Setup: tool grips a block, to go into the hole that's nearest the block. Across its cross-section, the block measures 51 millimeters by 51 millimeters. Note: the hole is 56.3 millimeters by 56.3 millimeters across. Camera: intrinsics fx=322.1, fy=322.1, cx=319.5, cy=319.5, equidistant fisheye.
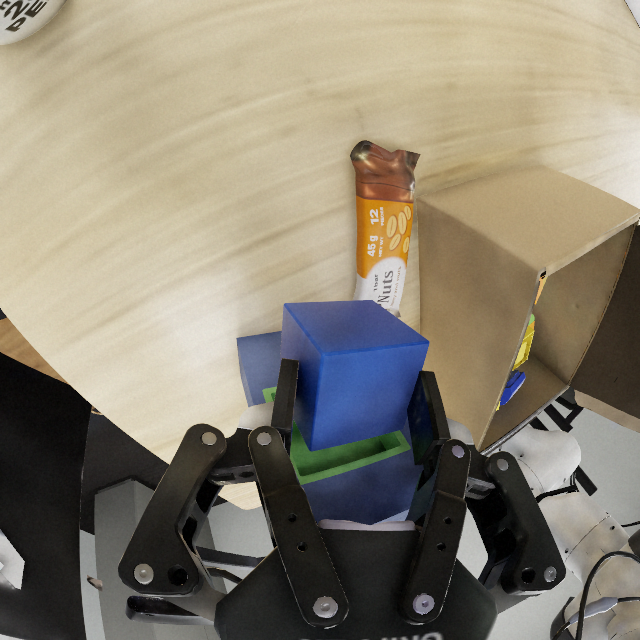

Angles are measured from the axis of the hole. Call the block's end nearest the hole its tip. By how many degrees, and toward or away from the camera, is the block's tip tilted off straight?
12 degrees, toward the camera.

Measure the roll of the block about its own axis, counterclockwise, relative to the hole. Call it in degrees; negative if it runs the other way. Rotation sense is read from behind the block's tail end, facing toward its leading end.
0

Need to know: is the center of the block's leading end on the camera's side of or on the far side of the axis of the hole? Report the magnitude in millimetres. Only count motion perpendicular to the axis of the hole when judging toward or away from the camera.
Camera's side, 0.1 mm

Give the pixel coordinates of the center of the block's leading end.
[338, 409]

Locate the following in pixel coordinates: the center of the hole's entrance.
[333, 419]

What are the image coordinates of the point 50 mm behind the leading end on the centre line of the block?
[352, 322]

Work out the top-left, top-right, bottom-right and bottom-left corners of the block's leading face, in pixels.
[278, 387], [358, 376], [403, 430], [309, 453]

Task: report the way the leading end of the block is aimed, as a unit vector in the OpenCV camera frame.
[-0.11, 0.91, 0.39]

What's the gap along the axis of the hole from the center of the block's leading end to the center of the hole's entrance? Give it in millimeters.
9.9 mm

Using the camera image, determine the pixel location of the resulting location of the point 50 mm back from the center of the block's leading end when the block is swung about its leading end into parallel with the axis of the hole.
[351, 334]

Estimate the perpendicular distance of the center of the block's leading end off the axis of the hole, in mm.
1.5 mm
